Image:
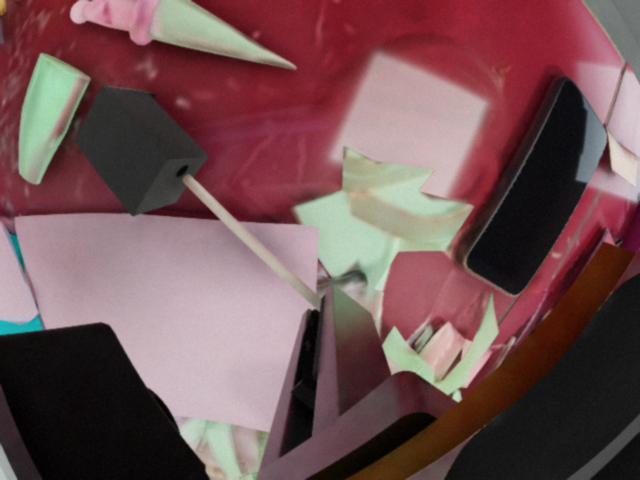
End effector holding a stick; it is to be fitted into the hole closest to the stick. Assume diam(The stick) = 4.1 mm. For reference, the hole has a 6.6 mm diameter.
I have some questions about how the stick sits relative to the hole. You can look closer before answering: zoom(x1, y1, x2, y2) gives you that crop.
zoom(140, 160, 240, 260)
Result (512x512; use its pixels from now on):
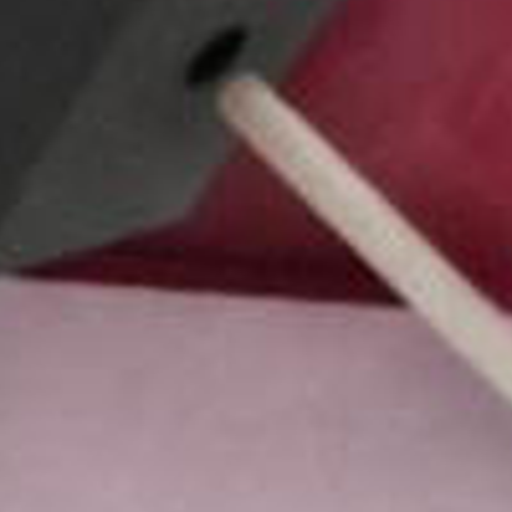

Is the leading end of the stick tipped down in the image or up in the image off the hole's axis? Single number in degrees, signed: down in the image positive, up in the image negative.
1.4

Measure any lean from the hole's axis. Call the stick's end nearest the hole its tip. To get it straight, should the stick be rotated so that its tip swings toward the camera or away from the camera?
Toward the camera

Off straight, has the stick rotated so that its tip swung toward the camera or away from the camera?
Away from the camera

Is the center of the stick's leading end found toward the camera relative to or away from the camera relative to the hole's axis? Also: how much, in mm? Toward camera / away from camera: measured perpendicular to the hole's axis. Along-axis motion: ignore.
away, 0.3 mm
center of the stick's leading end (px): (235, 90)
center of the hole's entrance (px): (216, 56)
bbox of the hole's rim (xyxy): [185, 25, 246, 87]
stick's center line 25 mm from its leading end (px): (435, 289)
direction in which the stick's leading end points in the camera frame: [-0.74, -0.66, 0.08]

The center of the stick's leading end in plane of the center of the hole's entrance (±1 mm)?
no
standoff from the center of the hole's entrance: 3.2 mm
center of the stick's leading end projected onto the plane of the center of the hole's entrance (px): (210, 64)
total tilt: 9.3 degrees
